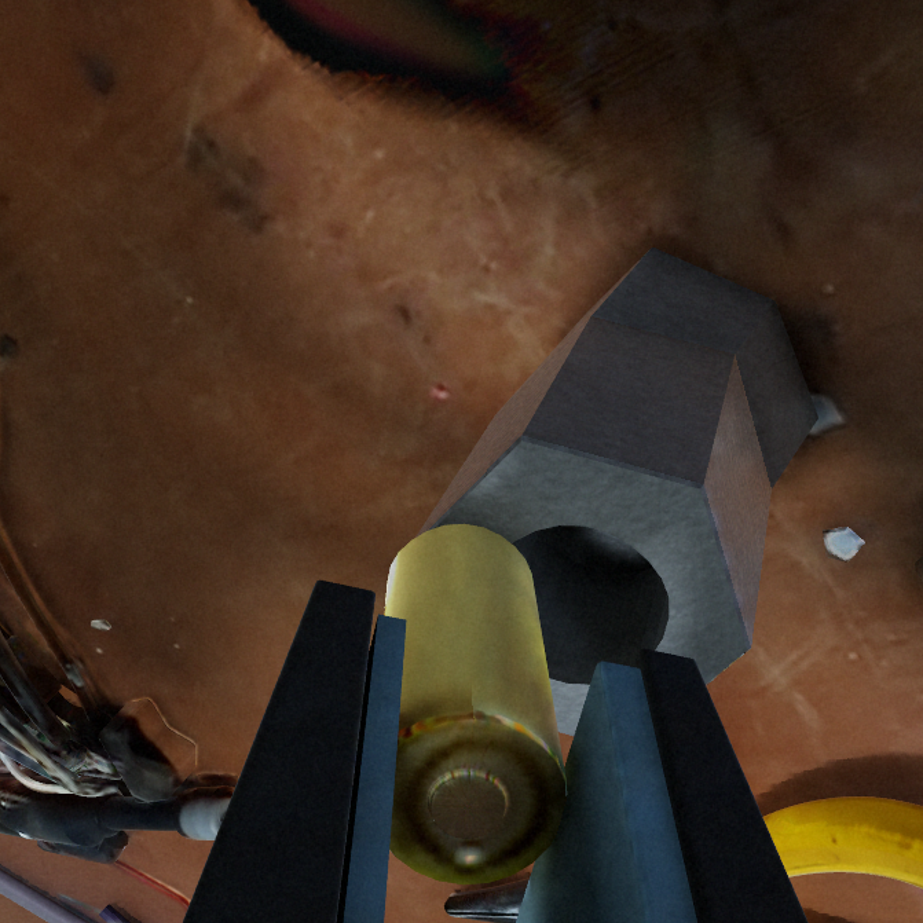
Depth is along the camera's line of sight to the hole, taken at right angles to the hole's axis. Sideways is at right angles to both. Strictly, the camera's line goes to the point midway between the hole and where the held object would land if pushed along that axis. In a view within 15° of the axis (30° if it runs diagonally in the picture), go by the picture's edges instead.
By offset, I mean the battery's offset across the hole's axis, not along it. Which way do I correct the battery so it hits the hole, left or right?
right
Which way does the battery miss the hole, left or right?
left
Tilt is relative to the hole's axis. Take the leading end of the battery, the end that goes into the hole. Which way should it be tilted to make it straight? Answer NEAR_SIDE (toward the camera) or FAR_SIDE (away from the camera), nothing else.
NEAR_SIDE
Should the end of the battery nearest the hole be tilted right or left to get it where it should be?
right
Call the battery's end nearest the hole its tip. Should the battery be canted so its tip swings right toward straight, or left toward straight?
Right
